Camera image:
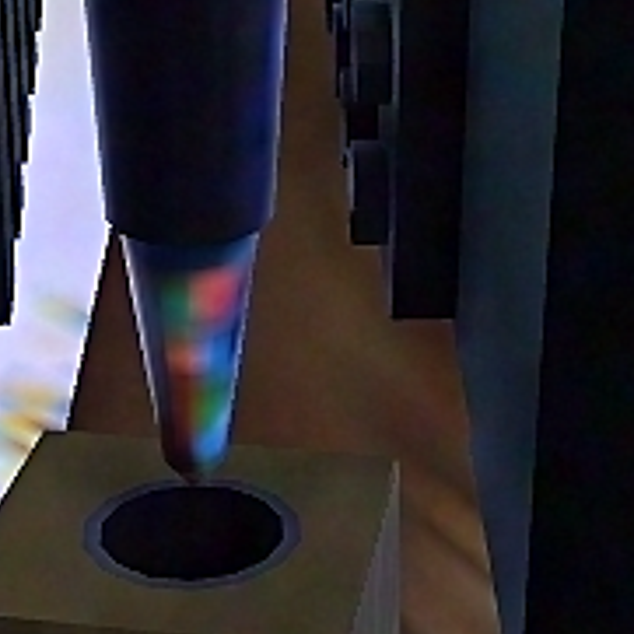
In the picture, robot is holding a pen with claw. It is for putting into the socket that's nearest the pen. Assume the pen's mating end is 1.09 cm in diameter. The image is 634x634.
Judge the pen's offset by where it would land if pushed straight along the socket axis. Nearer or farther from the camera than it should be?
farther
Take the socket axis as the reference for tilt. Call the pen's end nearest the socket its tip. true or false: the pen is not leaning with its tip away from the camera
false
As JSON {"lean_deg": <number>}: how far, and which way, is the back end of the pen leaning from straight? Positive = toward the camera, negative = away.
{"lean_deg": 4.4}
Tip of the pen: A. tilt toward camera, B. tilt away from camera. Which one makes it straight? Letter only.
A
